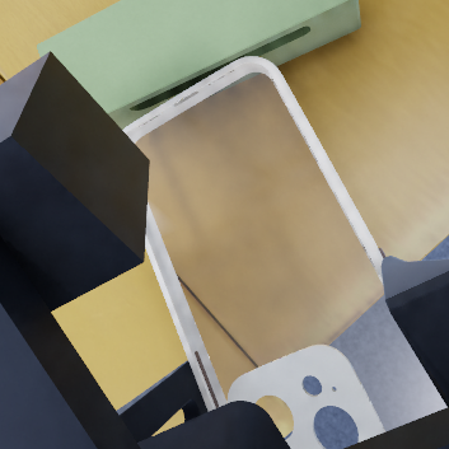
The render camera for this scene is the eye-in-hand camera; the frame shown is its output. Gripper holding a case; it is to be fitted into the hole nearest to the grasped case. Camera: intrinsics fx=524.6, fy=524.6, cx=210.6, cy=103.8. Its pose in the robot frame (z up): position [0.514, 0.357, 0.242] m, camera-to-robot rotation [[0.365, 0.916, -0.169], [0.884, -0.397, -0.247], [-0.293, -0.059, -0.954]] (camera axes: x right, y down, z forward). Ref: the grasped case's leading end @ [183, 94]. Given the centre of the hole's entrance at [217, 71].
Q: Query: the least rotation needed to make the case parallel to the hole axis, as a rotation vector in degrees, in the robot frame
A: [0, 10, -6]
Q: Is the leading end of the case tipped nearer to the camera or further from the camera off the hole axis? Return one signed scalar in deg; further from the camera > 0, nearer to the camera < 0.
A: 11
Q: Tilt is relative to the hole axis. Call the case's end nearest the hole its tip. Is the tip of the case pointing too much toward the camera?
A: No
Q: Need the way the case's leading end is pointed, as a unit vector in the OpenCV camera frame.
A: [-0.41, -0.84, 0.36]
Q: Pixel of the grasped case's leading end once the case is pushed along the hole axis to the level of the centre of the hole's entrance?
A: [179, 85]
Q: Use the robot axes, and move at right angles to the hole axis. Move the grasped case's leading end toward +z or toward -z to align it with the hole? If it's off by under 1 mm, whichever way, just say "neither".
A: -z
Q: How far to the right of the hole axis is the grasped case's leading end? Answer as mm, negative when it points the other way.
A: -16.3
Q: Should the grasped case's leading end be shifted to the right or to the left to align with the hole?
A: Right
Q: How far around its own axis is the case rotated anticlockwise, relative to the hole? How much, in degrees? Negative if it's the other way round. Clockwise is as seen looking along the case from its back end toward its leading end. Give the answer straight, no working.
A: 0
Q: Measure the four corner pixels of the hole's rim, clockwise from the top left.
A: [126, 109], [308, 24], [312, 31], [140, 111]
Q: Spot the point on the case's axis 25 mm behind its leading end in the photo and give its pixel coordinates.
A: [208, 149]
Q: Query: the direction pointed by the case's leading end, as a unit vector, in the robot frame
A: [-0.98, -0.11, -0.17]
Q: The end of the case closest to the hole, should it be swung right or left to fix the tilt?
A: It should be swung right.
